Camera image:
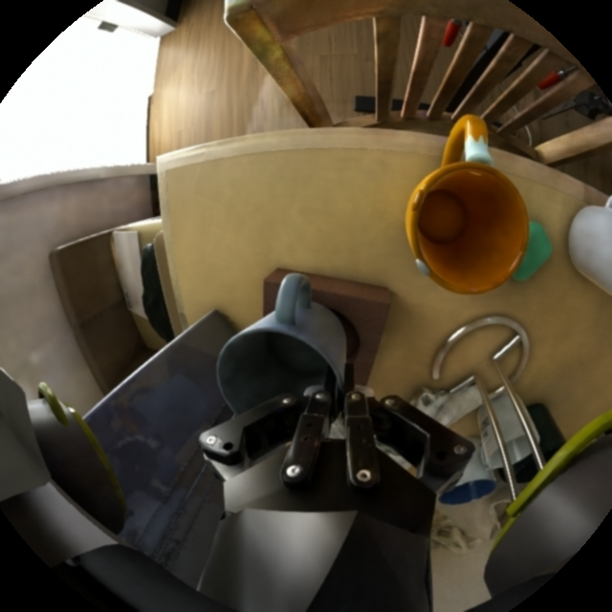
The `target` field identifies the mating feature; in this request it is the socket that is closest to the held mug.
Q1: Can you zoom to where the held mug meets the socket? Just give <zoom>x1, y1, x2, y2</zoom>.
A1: <zoom>130, 200, 380, 450</zoom>
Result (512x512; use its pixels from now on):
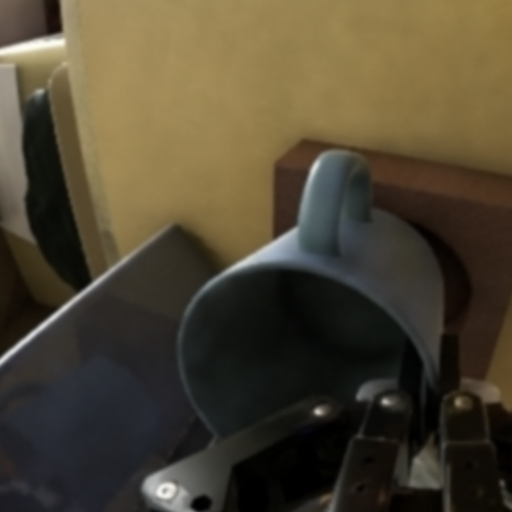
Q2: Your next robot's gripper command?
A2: Swing the held mug's back end 10° to the far side, pivoting on its leading end. Move the held mug 12.5 mm right and 6.7 mm to the far side. Then slide it straight in.
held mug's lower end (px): (359,285)
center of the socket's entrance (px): (385,293)
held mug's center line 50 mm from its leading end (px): (331,335)
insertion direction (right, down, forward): [0.25, -0.42, 0.87]
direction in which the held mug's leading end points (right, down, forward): [0.22, -0.26, 0.94]
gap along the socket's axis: 11.7 mm
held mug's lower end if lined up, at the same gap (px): (379,306)
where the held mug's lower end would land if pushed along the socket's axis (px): (365,273)
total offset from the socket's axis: 14.2 mm
